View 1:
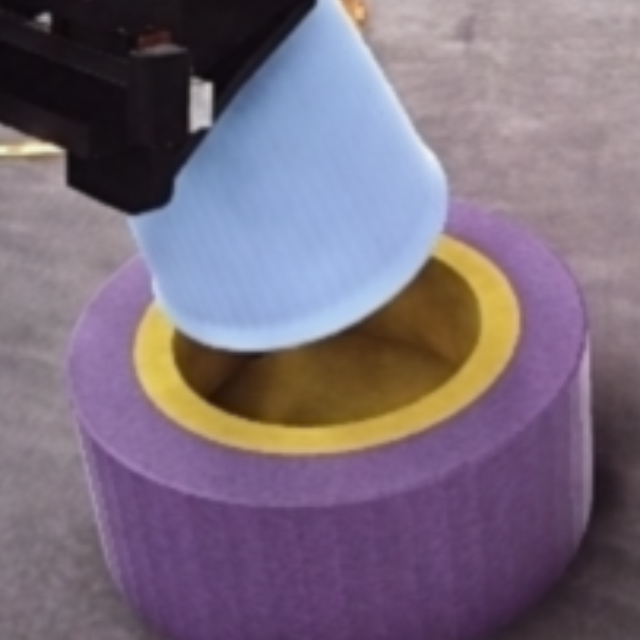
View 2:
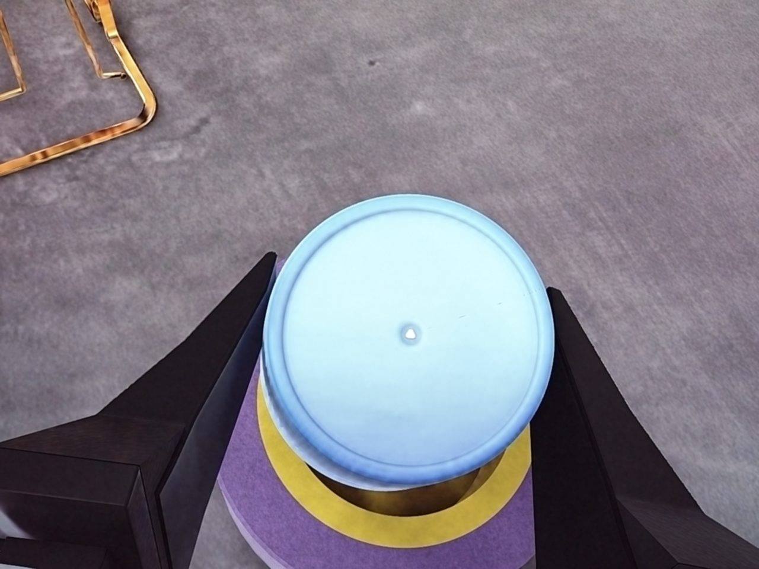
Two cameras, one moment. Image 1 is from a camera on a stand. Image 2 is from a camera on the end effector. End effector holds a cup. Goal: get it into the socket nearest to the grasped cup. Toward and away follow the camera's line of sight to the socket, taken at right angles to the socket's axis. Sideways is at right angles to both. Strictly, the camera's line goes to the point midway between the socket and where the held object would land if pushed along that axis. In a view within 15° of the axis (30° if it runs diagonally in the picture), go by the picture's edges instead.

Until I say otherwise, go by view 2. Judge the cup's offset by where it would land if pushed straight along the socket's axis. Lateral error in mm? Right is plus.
-10.5 mm
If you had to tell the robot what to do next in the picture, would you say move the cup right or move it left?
I'd say move it right.
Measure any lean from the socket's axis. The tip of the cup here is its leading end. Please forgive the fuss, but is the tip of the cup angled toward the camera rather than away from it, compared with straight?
No
